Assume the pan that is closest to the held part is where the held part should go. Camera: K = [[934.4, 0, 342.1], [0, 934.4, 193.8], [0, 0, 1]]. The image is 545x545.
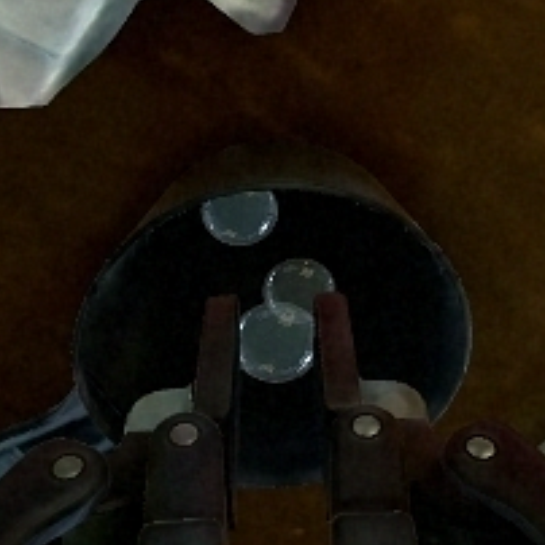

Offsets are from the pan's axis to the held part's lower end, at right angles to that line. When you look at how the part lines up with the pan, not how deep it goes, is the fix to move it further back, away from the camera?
Yes
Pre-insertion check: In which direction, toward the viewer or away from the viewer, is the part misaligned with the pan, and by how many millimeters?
Toward the viewer, 10.1 mm
